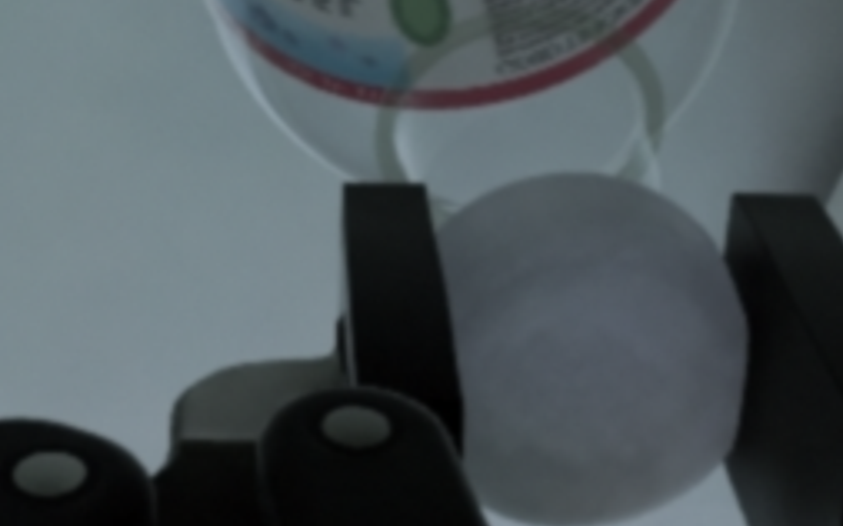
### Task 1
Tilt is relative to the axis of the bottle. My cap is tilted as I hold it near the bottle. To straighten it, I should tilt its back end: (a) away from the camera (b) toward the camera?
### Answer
a
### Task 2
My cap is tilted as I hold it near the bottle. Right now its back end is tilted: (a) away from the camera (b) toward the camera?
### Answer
b
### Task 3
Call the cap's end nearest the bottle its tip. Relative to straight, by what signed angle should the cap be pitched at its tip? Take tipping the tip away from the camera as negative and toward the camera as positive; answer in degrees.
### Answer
+14°
